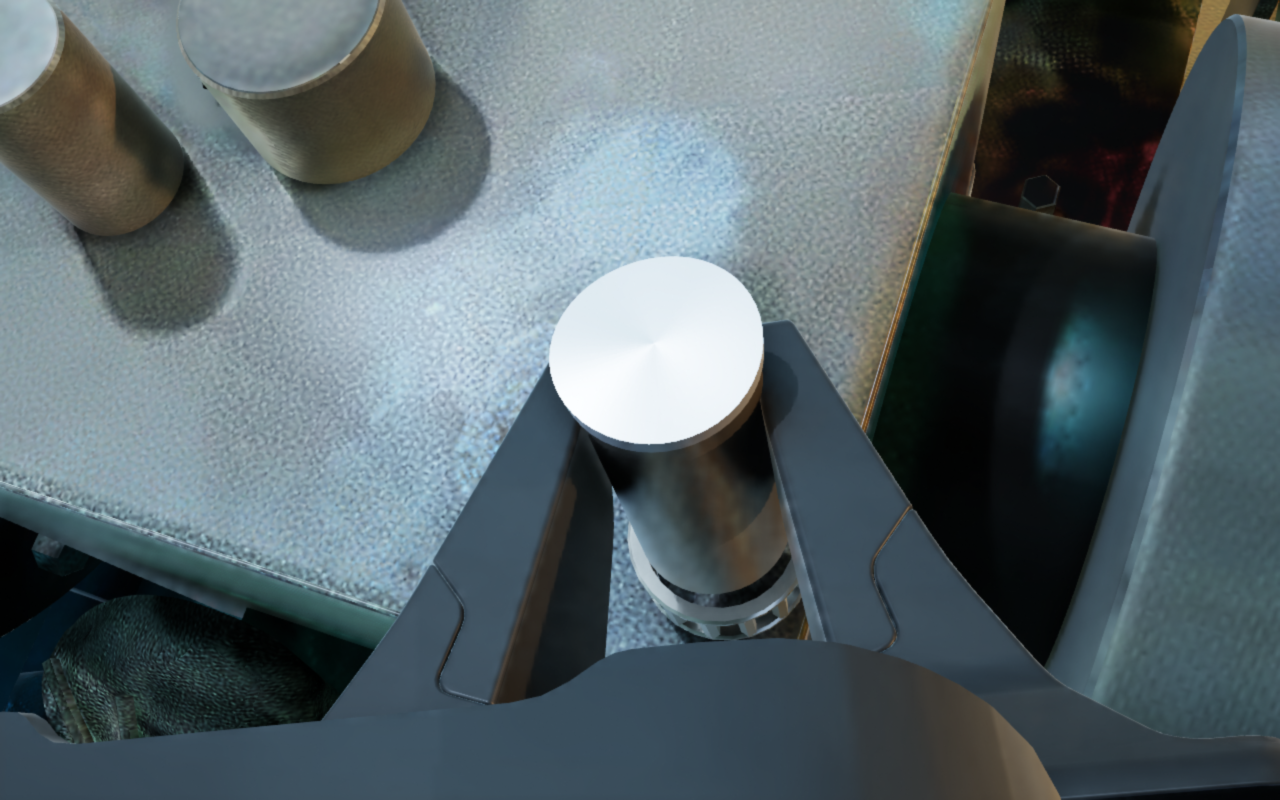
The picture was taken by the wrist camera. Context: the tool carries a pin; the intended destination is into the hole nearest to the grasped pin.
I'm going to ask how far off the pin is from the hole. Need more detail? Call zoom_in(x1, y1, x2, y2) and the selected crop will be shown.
zoom_in(450, 210, 940, 700)
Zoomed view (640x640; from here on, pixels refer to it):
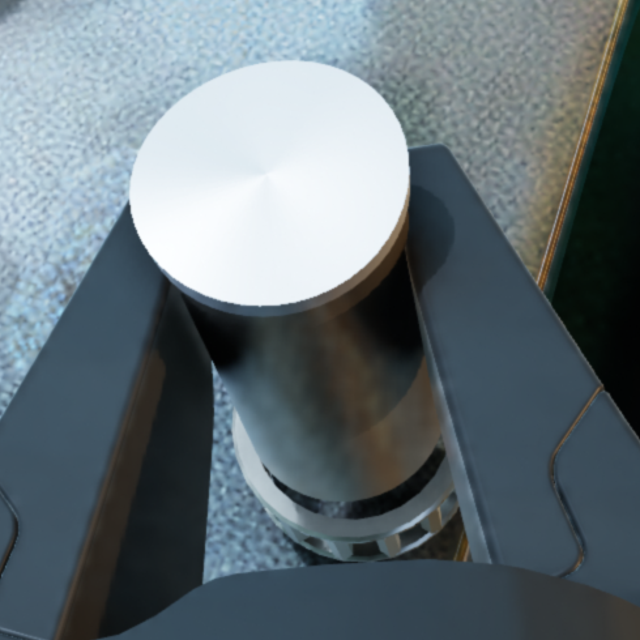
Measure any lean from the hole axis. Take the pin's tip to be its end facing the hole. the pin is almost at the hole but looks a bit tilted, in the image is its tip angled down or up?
its tip is angled down.
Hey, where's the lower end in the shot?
[346, 408]
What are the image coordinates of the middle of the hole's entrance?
[351, 420]
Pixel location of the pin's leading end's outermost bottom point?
[346, 503]
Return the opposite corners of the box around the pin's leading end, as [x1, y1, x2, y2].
[247, 318, 446, 503]
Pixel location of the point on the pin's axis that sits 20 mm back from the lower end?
[316, 321]
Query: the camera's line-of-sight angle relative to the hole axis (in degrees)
15
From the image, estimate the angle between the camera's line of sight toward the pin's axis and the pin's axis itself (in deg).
24
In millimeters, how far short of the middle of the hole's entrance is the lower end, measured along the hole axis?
Hard to tell from nearly end-on: about 0 to 19 mm. A side view would settle it.
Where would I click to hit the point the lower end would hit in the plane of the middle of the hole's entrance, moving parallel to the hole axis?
[351, 423]
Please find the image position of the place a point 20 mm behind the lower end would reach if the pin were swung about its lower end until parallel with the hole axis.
[327, 353]
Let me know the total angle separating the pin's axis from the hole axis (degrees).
9
